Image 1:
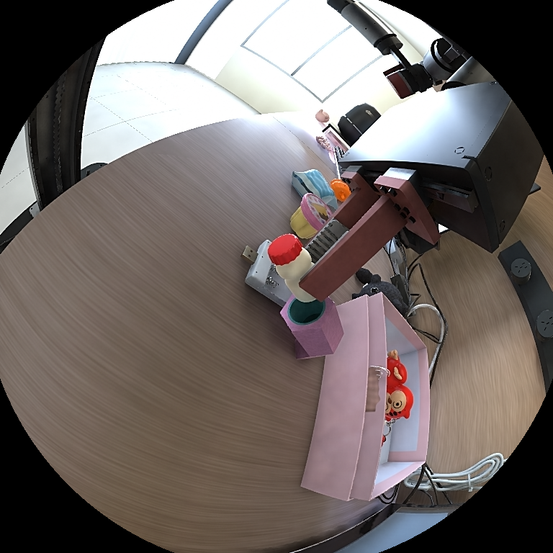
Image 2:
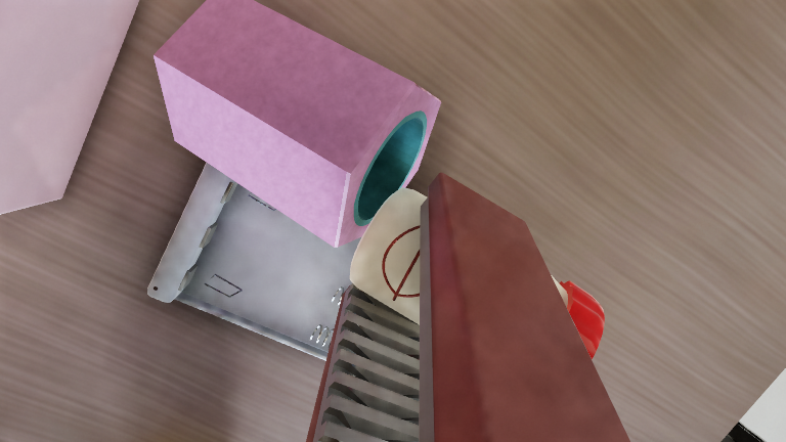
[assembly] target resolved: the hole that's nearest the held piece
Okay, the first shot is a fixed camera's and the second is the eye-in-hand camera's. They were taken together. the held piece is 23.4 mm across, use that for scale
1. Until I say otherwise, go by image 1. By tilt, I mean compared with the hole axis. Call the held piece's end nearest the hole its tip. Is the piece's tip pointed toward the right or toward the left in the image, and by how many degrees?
Toward the right, 5.1°

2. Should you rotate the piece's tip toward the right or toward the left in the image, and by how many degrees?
Toward the left, 5.1°

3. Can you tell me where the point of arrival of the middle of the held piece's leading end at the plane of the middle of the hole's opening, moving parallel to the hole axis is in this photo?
[311, 293]

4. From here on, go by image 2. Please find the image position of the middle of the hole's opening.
[392, 171]

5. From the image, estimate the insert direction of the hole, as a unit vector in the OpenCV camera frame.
[-0.83, -0.51, 0.23]

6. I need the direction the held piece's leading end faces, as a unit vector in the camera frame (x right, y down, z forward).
[-0.86, -0.48, 0.15]

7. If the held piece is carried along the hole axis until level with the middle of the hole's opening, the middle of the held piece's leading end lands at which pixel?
[359, 222]

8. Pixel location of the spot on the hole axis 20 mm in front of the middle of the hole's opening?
[475, 219]

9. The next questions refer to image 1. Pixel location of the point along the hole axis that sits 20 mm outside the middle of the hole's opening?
[296, 290]

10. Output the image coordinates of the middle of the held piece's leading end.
[310, 289]

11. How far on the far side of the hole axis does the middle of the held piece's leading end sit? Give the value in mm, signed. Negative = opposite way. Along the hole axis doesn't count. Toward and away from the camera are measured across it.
10

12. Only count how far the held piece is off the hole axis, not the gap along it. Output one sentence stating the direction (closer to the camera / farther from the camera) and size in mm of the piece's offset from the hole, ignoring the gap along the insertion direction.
The piece is 10 mm farther from the camera.

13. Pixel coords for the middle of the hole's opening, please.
[306, 307]

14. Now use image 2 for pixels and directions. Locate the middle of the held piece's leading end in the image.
[374, 232]

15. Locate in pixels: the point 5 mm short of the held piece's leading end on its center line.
[395, 243]

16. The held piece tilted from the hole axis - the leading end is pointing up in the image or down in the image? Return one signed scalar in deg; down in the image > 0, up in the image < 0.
2.3

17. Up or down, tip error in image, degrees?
Down 2.3°
